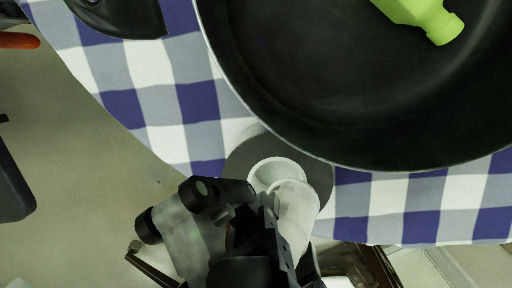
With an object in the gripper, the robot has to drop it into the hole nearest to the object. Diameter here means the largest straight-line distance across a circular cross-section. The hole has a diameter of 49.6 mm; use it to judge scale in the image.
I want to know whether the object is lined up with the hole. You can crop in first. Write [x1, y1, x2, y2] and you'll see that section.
[230, 120, 380, 270]
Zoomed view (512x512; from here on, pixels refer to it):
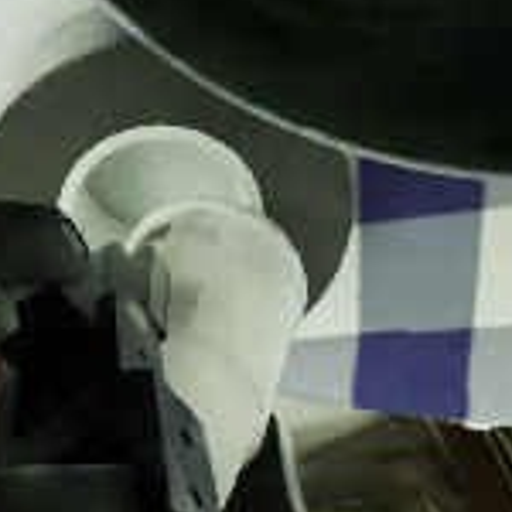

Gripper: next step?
Swing the object's tail end 14.0 degrees right and 6.0 degrees away from the camera, pivoting on its leading end. Shift the object 11.9 mm left and 2.0 mm towards the camera. Then push it straight in.
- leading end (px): [211, 280]
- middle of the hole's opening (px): [159, 219]
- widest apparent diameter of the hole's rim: 179 px
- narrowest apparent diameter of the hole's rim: 156 px
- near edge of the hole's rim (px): [150, 138]
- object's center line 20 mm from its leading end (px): [197, 323]
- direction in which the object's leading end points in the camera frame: [0.30, -0.27, 0.92]
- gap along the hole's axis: 28.2 mm
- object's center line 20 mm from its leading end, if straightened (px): [219, 330]
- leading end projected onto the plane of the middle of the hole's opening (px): [203, 222]
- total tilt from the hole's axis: 15.2 degrees
